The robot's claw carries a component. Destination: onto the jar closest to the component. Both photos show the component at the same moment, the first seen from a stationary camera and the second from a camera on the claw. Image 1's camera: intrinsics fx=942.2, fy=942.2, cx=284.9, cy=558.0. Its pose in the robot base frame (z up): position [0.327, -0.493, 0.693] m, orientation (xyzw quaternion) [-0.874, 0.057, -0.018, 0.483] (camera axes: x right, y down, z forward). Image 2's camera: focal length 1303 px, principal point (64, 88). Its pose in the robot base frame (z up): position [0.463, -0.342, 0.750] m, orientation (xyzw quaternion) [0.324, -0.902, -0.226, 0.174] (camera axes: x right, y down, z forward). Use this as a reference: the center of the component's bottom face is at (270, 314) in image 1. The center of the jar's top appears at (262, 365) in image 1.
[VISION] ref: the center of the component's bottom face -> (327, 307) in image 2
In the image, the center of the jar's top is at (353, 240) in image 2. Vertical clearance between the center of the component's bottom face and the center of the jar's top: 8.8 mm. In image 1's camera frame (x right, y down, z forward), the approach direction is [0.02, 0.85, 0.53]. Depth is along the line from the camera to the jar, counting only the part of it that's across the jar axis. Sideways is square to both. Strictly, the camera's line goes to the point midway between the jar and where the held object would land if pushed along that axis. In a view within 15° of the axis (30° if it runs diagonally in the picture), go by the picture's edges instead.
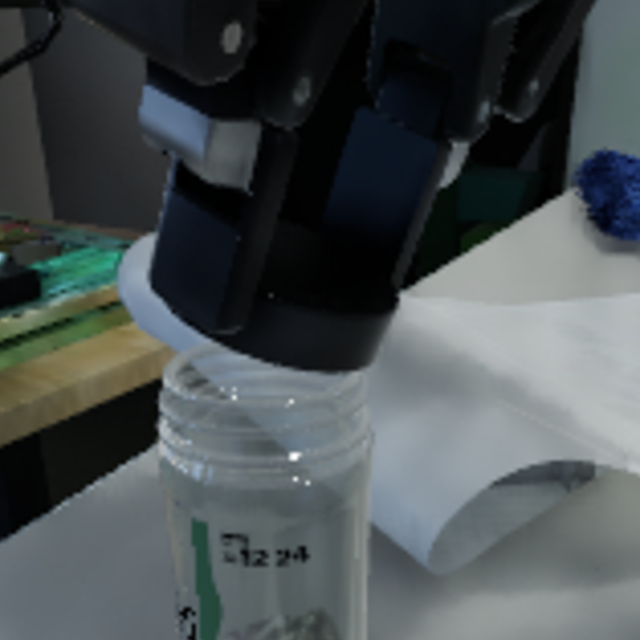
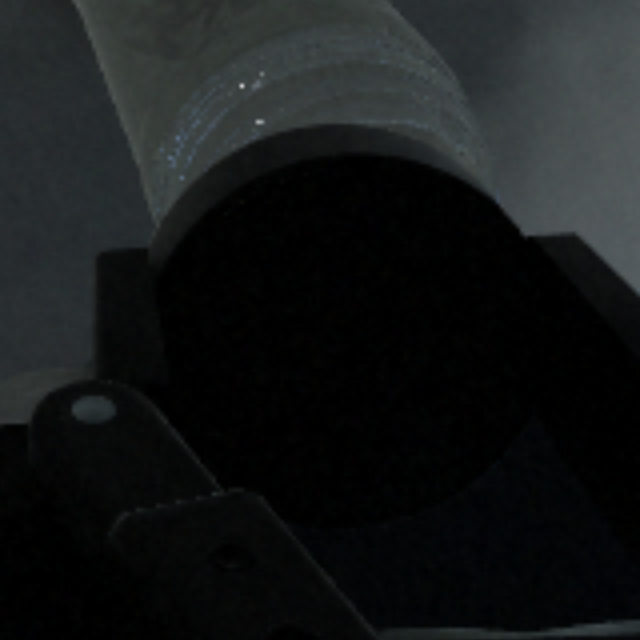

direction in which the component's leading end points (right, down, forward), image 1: [-0.30, 0.77, 0.56]
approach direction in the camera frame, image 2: [-0.17, -0.52, 0.84]
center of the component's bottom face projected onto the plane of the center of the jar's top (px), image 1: (271, 354)
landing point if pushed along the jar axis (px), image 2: (305, 263)
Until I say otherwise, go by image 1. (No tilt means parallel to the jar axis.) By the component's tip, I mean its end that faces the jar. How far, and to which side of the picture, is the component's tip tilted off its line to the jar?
19° to the left
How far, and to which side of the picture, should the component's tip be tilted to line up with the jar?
19° to the right
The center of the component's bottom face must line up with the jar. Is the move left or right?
left
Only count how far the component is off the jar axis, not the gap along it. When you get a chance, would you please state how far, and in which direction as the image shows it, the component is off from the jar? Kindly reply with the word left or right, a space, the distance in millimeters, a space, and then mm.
right 2 mm
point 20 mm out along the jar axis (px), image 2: (411, 342)
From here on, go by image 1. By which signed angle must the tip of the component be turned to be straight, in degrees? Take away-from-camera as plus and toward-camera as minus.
-5°
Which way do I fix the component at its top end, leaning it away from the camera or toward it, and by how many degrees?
Away from the camera, 5°
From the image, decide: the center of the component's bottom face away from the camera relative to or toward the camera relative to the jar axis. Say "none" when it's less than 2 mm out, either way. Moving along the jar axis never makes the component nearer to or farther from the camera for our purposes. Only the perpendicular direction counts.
away
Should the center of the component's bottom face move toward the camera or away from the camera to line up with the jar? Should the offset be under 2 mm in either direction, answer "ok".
toward
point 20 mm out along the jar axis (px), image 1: (259, 271)
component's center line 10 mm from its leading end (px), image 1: (284, 270)
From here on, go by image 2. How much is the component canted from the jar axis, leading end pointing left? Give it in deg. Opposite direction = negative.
-1
